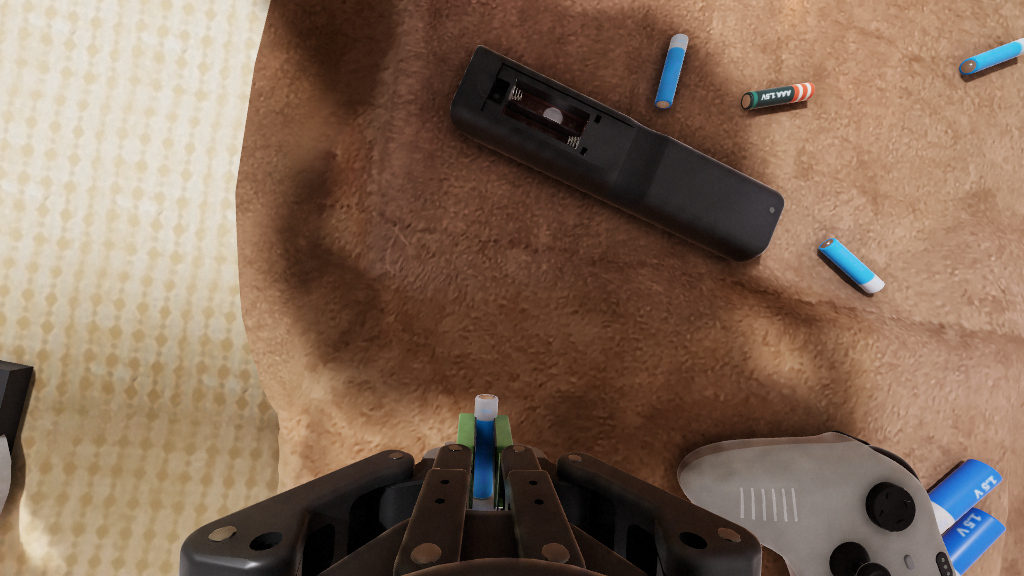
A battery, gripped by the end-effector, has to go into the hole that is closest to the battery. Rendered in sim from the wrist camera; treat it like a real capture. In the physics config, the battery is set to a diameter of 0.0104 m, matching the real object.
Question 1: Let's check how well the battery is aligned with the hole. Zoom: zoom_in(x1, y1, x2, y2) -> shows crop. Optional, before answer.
zoom_in(420, 400, 540, 520)
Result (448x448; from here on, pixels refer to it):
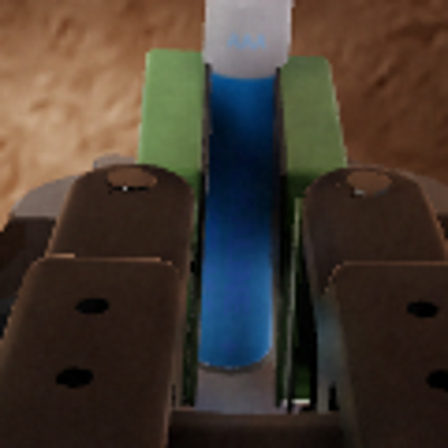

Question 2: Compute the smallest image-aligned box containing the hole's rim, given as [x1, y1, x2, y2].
[183, 326, 273, 375]

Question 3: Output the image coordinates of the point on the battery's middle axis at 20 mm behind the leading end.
[237, 189]

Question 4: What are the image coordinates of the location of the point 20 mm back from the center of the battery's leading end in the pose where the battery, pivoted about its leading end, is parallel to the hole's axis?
[240, 190]

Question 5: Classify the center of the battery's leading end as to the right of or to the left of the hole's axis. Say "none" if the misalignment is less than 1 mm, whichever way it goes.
none

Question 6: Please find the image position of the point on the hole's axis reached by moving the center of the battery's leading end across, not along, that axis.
[229, 342]

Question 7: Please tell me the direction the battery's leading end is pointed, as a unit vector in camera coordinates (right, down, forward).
[-0.06, 1.00, -0.02]

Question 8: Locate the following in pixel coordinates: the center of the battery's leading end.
[228, 355]

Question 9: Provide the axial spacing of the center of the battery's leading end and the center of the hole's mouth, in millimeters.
1.0

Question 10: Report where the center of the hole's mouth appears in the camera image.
[228, 350]

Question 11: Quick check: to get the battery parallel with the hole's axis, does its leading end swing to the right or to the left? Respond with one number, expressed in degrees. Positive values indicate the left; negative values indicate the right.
1.1

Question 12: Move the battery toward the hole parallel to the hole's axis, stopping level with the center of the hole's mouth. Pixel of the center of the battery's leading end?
[227, 363]

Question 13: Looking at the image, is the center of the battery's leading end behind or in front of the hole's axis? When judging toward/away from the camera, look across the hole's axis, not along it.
In front

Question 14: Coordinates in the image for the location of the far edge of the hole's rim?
[230, 326]

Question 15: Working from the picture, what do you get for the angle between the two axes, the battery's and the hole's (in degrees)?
1.1
